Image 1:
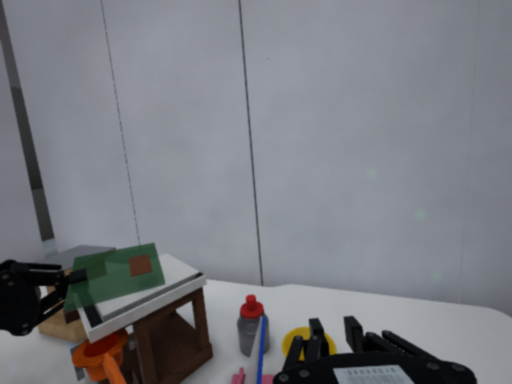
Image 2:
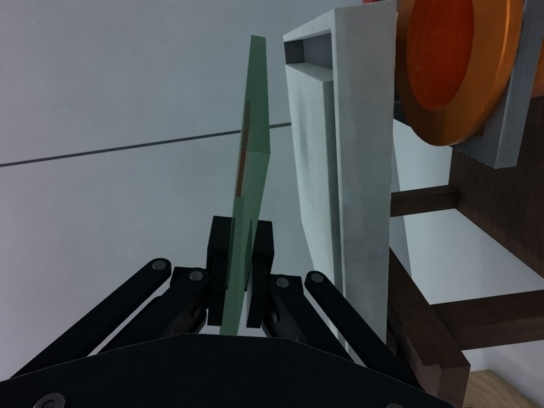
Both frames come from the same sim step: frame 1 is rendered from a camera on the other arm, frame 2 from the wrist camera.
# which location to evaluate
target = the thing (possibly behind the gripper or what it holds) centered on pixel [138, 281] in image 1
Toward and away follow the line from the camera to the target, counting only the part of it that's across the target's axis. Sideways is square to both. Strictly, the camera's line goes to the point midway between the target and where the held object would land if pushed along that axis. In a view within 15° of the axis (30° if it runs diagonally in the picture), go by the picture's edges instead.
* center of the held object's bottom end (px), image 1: (118, 272)
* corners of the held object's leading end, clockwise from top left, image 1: (75, 261), (154, 246), (165, 284), (65, 312)
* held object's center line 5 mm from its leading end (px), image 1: (118, 269)
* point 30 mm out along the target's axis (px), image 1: (135, 262)
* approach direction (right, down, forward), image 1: [0.08, 0.98, 0.15]
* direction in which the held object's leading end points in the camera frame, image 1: [-0.10, 0.93, 0.36]
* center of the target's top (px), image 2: (308, 176)
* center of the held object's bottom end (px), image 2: (251, 182)
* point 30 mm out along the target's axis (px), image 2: (251, 184)
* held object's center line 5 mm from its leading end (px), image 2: (239, 181)
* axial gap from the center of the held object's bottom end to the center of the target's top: 28.0 mm
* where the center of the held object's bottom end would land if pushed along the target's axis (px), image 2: (314, 173)
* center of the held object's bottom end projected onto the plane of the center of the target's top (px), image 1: (122, 291)
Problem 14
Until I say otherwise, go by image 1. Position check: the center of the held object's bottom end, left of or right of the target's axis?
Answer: left
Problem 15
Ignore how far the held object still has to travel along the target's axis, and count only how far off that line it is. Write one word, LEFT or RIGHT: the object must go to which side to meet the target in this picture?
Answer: RIGHT
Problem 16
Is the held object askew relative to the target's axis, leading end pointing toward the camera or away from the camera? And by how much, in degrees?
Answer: away, 15.9°
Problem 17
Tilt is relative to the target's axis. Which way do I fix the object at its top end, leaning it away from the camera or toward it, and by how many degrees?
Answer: Away from the camera, 15.9°
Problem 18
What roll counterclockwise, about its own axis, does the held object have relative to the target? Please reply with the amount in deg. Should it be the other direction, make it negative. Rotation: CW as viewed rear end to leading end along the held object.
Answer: -14.8
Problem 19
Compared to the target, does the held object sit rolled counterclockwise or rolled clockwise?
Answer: clockwise
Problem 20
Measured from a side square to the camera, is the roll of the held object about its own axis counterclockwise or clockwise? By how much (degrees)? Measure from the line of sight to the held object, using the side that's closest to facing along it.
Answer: clockwise, 2.8°
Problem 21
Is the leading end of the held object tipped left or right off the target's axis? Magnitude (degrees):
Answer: left, 2.5°
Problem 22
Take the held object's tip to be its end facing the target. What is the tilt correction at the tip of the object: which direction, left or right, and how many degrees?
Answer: Right, 2.5°
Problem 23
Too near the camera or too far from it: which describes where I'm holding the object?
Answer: Too near the camera.
